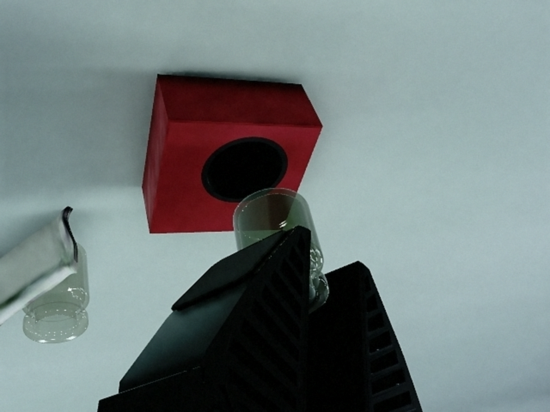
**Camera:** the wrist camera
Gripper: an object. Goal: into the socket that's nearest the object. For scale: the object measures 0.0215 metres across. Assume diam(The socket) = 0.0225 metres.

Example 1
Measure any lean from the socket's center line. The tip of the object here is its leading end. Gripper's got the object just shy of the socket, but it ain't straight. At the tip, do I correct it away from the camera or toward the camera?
Toward
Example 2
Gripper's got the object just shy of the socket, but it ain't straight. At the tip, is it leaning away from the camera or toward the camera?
Away
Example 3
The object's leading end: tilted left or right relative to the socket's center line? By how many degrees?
right, 5.6°
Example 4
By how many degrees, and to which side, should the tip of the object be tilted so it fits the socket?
5.6° to the left
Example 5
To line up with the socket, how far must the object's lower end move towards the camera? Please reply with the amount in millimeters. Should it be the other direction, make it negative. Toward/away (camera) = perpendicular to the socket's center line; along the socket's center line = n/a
+3
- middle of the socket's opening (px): (245, 171)
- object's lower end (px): (271, 214)
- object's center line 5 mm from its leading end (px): (273, 228)
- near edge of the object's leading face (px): (262, 188)
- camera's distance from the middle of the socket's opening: 16.8 cm
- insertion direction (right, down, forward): [-0.27, -0.71, 0.65]
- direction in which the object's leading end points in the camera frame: [-0.16, -0.70, 0.69]
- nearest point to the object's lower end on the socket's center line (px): (259, 211)
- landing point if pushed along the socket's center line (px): (256, 175)
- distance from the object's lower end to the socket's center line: 4 mm
